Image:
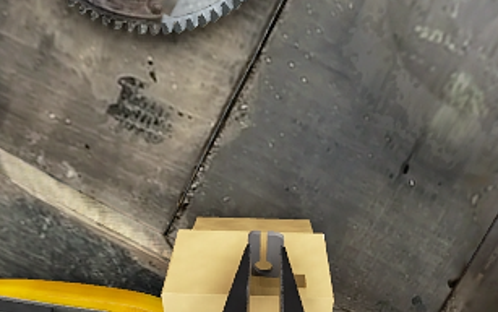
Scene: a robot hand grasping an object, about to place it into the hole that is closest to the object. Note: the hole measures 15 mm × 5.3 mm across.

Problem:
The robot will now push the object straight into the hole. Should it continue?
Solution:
Not yet. Roll the object 4° counterclockwise, as seen from its tail end. Move the object 5.6 mm right. Then slide it straight in.
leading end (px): (265, 275)
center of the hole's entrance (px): (282, 280)
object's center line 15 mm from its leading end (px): (265, 242)
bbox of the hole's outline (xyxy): [259, 272, 306, 288]
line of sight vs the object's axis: 39°
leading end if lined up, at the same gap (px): (282, 277)
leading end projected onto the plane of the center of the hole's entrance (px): (265, 278)
